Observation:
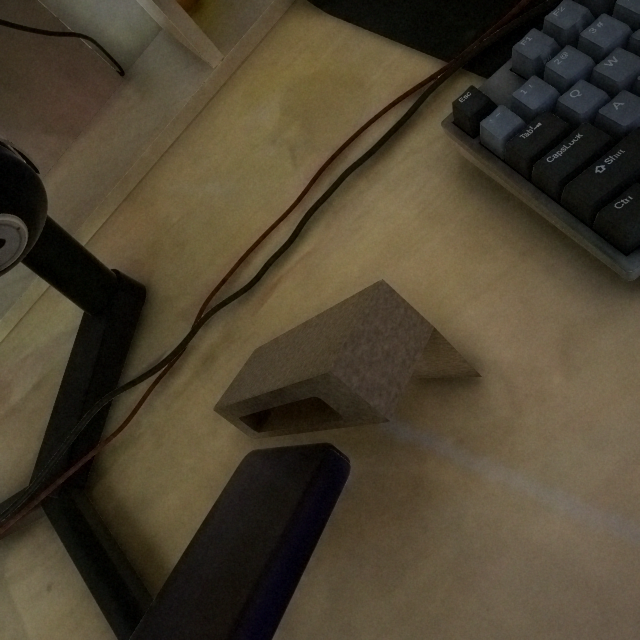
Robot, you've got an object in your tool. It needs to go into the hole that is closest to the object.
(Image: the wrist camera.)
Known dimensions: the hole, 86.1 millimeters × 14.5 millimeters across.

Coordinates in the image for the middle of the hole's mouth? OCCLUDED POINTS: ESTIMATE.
(281, 417)
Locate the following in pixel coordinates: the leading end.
(294, 451)
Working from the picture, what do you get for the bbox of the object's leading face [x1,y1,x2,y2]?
[253, 439, 350, 459]
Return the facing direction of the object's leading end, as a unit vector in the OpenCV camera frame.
[0.46, -0.73, 0.51]
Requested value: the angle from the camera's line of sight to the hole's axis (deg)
72
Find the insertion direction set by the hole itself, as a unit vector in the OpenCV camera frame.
[0.47, -0.73, 0.50]
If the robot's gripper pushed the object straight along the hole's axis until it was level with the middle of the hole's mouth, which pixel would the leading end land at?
(304, 433)
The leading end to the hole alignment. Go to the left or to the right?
Left
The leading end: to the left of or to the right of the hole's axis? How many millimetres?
12.1 mm right
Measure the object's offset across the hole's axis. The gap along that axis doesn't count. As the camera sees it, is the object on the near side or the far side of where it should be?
the far side
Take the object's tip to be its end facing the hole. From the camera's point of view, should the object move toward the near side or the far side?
Toward the near side.
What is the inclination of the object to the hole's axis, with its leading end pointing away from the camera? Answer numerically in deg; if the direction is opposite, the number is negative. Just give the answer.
+1
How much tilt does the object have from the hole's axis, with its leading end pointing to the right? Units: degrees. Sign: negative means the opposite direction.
-1
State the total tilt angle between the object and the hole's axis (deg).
1
